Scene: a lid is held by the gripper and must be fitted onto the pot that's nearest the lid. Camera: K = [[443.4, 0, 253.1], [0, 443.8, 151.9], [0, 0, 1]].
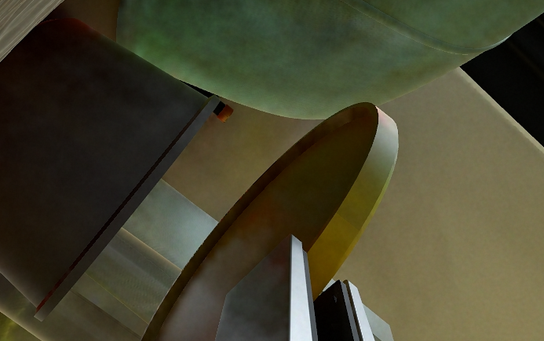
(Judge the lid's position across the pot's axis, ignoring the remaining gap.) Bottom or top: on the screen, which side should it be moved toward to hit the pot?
bottom
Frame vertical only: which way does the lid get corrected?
Toward the bottom
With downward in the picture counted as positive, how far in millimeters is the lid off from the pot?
-12.4 mm
